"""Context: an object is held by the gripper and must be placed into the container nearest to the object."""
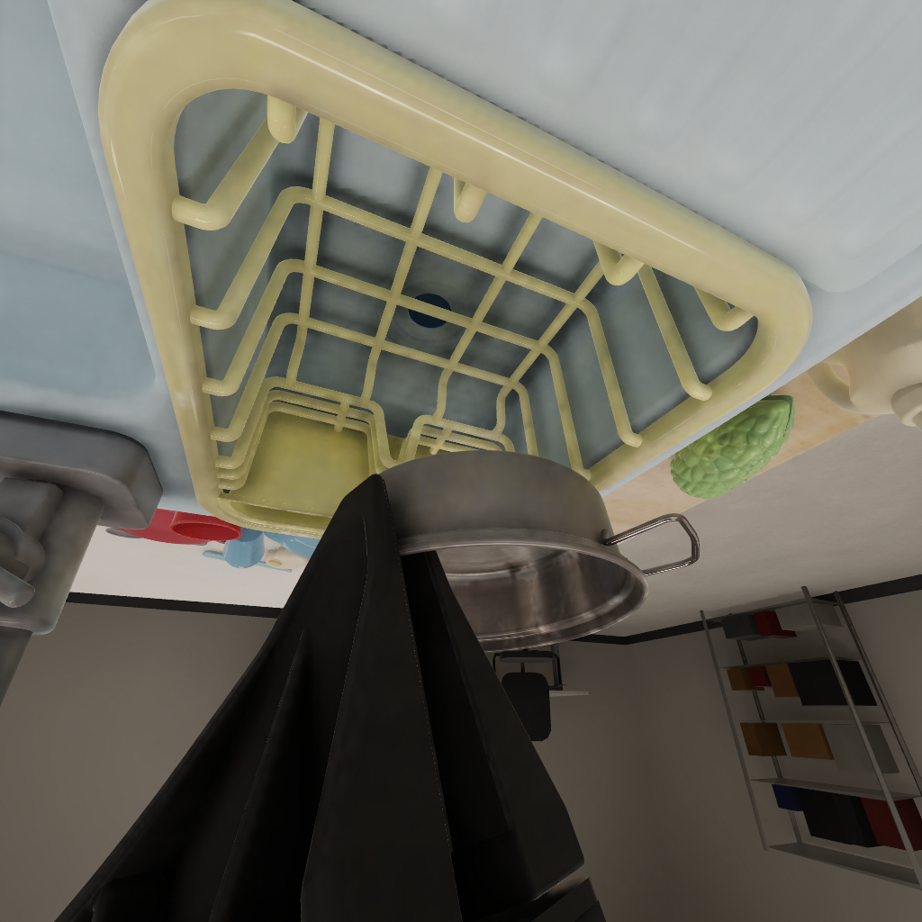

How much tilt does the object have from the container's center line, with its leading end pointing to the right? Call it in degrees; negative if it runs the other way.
-2
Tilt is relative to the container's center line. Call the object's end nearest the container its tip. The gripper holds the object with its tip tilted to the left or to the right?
The tip is tilted to the left.
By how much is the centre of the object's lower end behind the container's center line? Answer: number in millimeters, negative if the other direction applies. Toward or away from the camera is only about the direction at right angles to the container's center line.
16.8
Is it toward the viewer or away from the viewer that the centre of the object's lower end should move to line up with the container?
Toward
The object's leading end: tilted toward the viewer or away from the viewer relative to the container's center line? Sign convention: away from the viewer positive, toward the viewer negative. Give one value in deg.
6
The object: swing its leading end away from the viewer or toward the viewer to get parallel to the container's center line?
Toward
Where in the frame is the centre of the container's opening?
[416, 460]
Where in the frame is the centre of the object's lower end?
[471, 524]
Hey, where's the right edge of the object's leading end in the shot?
[594, 523]
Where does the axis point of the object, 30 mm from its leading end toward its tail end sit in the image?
[476, 612]
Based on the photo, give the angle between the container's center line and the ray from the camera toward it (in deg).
59 deg
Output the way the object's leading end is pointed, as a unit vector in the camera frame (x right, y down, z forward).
[-0.04, -0.80, 0.60]
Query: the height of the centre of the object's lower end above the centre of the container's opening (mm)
15.3 mm
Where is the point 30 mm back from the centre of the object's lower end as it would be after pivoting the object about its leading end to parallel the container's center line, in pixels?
[471, 614]
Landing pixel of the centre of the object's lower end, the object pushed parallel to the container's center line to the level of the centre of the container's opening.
[471, 485]
